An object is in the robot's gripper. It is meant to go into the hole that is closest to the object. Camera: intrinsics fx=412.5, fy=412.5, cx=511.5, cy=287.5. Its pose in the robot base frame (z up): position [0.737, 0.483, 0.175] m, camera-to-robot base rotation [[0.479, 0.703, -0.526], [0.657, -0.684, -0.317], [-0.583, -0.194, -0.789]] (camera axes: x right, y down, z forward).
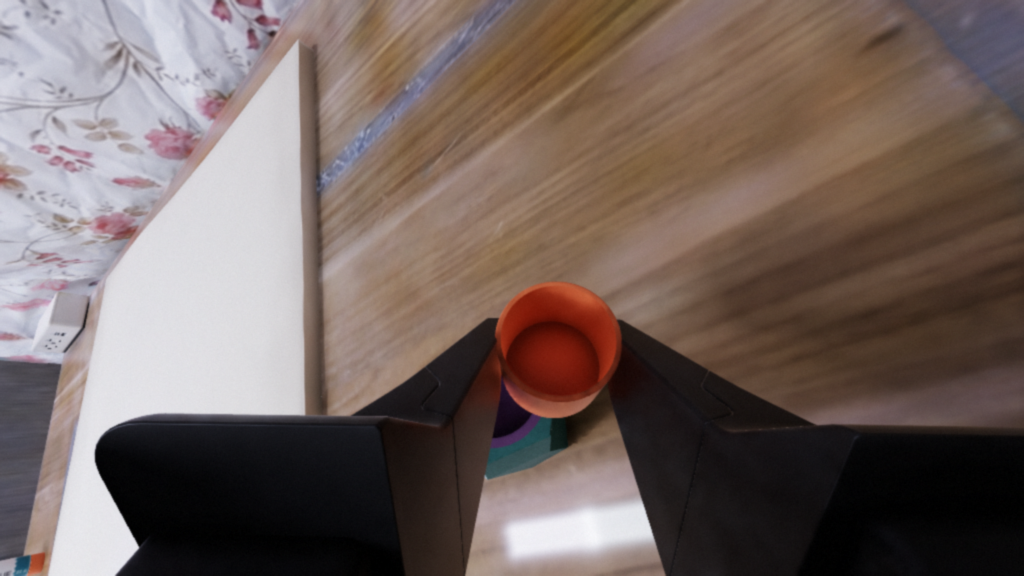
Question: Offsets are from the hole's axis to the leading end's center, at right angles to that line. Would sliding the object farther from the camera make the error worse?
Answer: No
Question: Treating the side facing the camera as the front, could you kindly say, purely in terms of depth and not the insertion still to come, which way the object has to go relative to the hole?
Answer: Toward the back
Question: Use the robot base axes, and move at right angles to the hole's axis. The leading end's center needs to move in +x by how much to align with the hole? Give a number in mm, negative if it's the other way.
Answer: -15
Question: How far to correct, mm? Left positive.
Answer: 19 mm
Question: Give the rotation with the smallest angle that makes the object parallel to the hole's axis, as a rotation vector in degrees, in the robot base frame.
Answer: [-3, -7, 5]
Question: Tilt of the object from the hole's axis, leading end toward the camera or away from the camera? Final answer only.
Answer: away
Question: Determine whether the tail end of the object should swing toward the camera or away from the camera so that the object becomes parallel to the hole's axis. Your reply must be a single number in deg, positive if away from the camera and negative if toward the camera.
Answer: 9
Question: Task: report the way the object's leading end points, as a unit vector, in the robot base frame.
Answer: [-0.15, -0.57, -0.81]
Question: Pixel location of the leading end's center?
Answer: [551, 366]
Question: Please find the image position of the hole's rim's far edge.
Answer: [489, 352]
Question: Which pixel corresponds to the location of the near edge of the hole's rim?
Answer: [496, 437]
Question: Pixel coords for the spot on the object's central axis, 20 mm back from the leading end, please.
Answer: [556, 344]
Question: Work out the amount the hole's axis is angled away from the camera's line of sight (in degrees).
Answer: 22 degrees
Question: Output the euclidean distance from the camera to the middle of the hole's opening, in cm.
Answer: 15.3 cm
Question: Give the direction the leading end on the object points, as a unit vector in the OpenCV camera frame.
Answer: [0.03, 0.44, 0.90]
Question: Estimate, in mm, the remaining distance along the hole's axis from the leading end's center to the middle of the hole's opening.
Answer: 34 mm
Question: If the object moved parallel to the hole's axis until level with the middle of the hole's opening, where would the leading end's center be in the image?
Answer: [549, 407]
